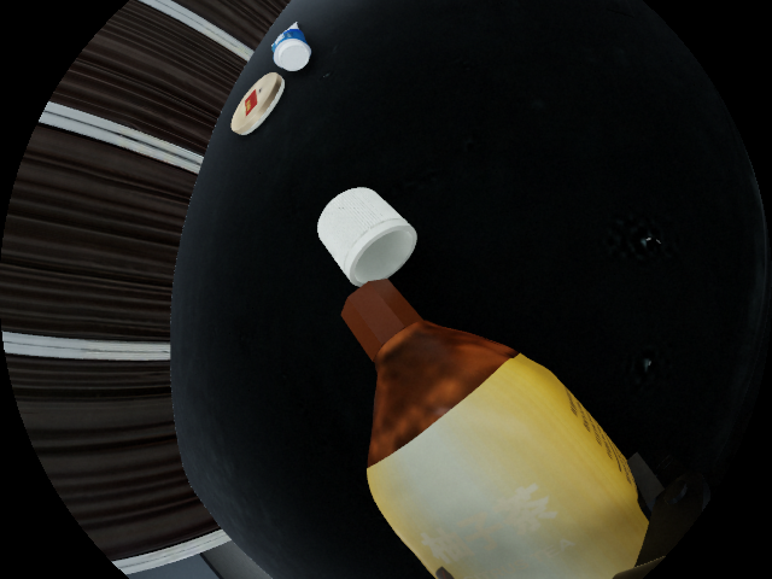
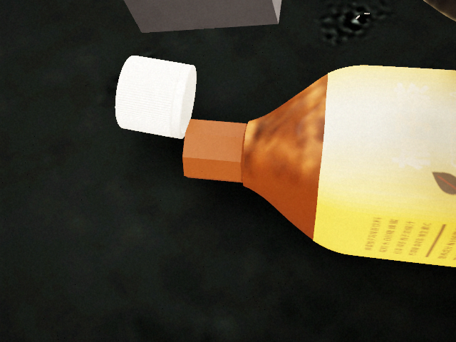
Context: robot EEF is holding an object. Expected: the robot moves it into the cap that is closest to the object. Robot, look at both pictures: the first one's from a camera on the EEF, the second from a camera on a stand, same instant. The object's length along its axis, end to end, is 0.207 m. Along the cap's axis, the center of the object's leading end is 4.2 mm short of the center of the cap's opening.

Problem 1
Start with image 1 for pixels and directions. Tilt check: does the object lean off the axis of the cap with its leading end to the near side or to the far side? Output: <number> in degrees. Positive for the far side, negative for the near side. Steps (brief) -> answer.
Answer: If it were straight, the object would be seen about 66° from end-on
It's seen about 60° from end-on
Its rear end leans 66 - 60 = 6° to the near side, so its leading end points to the far side
So: 6

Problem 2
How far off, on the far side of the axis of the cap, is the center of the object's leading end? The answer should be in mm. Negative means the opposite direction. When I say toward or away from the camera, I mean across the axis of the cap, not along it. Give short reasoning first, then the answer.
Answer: Image 1: leading end at [367, 301], cap at [384, 258]
Image 2: leading end at [189, 148], cap at [188, 102]
Let g be the gap along the axis, d the offset away from image 1's camera, and s the offset to the right in image 1
s ≈ -14.7 mm
In image 1 it looks 8.2 mm out along the axis: 0.87 g + 0.49 d + 0.04 s = 8.2
In image 2 it looks 17.4 mm across the axis (down is positive): 0.78 d - 0.62 s = 17.4
Solving: g = 4.1 mm, d = 10.6 mm
So: 10.6
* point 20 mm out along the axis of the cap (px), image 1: [420, 299]
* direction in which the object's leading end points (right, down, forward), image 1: [-0.56, -0.66, 0.50]
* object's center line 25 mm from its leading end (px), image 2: [253, 154]
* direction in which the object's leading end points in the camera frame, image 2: [-0.99, -0.09, 0.14]
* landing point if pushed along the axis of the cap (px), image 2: [178, 146]
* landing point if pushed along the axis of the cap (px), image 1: [361, 293]

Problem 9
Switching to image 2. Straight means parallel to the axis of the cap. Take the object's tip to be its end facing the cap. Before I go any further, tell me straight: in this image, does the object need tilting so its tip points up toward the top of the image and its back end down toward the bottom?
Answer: Yes

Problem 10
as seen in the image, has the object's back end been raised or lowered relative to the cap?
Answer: it's been raised.
